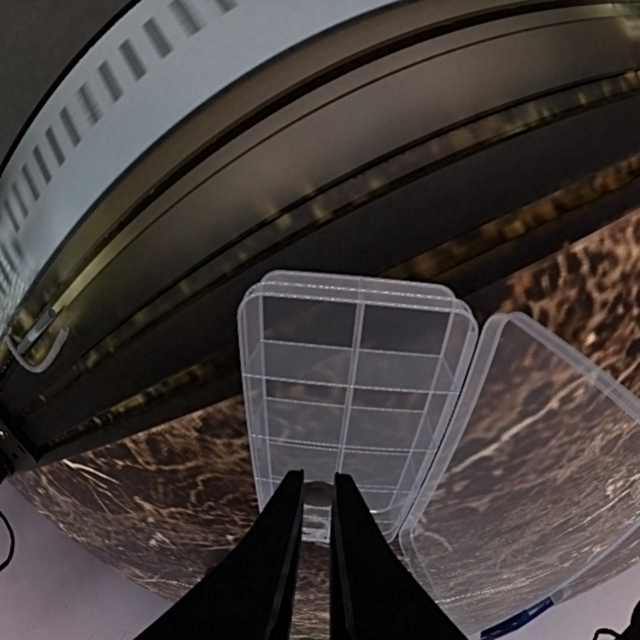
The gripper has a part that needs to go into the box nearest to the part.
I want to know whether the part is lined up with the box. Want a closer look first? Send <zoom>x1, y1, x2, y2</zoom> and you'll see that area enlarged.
<zoom>170, 300, 440, 570</zoom>
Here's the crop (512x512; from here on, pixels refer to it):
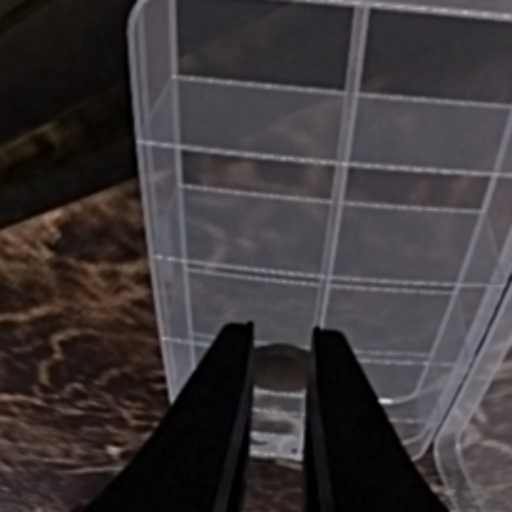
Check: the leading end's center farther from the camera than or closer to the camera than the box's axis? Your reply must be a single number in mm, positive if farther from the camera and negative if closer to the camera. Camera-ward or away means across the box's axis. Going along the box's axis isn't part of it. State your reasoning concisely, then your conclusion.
Leading end at (282, 357), box at (238, 312)
Gap along the axis ≈ 10.9 mm
Pushed straight in, it lands at (287, 309)
Its miss has a component of 9.9 px closer to the camera
Scale that way ≈ 3.32 px/mm
Offset = 9.9 / 3.32 = 3.0 mm
Answer: -3.0
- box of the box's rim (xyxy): [153, 257, 327, 356]
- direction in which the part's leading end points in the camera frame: [0.07, -0.44, 0.89]
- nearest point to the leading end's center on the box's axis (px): (229, 359)
